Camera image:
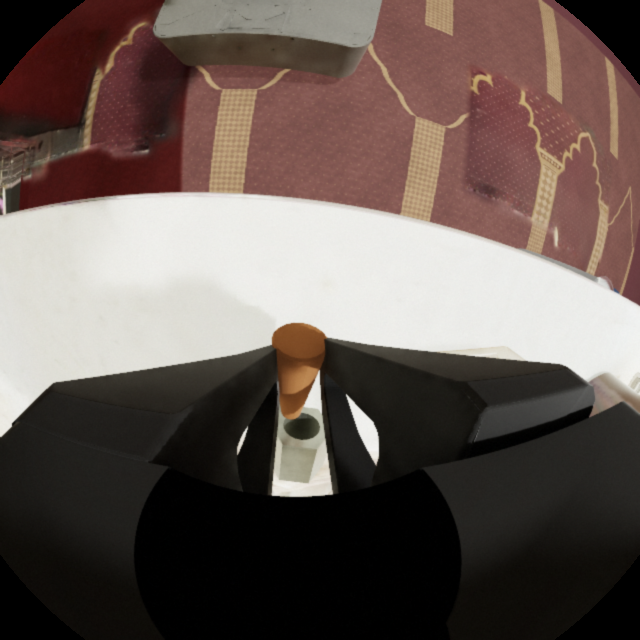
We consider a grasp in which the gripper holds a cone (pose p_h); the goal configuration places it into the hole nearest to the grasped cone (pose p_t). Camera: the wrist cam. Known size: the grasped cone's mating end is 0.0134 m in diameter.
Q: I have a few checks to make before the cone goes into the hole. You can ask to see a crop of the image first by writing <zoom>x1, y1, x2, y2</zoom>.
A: <zoom>180, 270, 390, 480</zoom>
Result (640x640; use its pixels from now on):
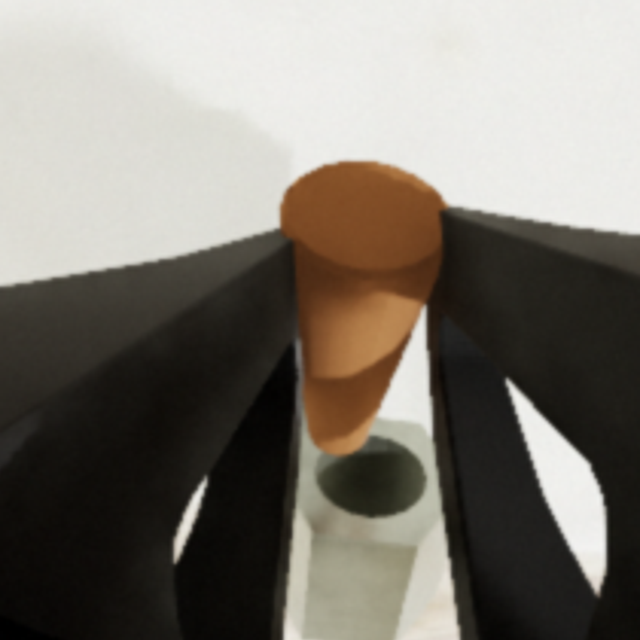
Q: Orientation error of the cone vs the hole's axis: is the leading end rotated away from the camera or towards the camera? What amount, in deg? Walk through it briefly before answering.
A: Leading end at [337, 435]
30 mm back along its center line: [358, 281]
If it were straight, that would be at [361, 247]
The difference has a component of 30.0 px towards the camera
At about 5.13 px/mm, that's 30.0 / 5.13 = 5.8 mm
Its back end leans asin(5.8 / 30) = 11° that way, so its leading end points away from the camera
=> away, 11 degrees
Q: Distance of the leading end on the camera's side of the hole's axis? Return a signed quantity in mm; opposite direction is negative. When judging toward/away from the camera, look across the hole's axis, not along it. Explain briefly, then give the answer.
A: Leading end at [337, 435], hole at [370, 474]
Gap along the axis ≈ 6.3 mm
Pushed straight in, it lands at [333, 466]
Its miss has a component of 2.1 px away from the camera
Scale that way ≈ 5.32 px/mm
Offset = 2.1 / 5.32 = 0.4 mm
=> -0.4
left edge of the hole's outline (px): [314, 466]
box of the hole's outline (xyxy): [314, 435, 425, 517]
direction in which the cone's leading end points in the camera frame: [-0.15, 0.79, 0.60]
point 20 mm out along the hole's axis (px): [388, 366]
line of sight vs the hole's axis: 42 degrees
